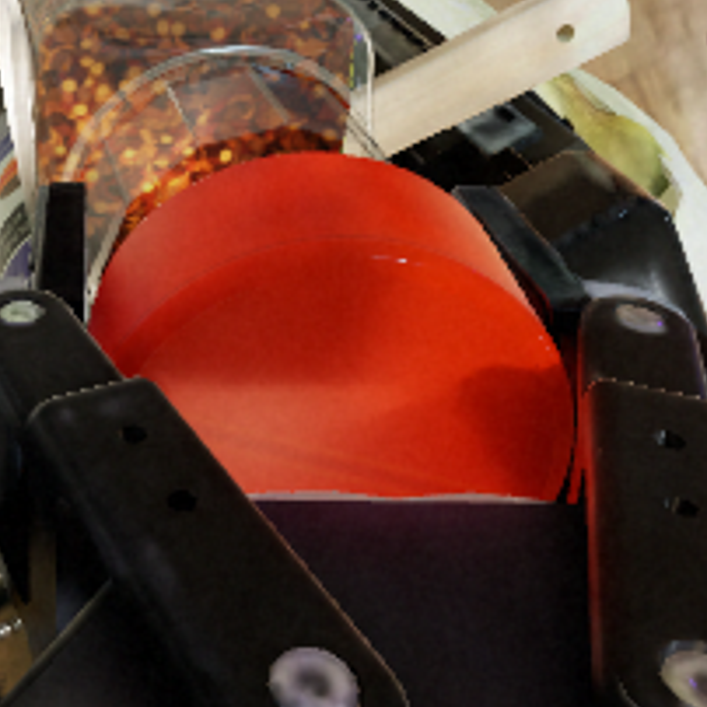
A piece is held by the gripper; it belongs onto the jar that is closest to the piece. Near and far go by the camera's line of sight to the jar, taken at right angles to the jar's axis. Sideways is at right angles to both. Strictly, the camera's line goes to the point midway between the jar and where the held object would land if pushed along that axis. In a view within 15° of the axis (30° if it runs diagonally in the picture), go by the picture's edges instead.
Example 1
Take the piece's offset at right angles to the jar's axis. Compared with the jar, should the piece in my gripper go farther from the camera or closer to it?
It should go closer to the camera.

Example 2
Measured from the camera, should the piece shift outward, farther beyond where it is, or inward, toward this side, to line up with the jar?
Inward

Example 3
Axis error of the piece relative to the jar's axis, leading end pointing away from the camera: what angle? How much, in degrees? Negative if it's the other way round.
5

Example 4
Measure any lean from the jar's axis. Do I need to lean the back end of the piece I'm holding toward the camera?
No.
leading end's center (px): (298, 341)
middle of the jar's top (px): (262, 275)
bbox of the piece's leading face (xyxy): [89, 152, 511, 504]
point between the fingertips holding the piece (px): (259, 233)
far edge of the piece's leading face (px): (375, 489)
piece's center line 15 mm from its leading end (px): (318, 419)
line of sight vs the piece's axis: 38°
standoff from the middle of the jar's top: 12.3 mm
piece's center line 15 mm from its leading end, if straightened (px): (340, 418)
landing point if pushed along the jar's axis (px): (269, 288)
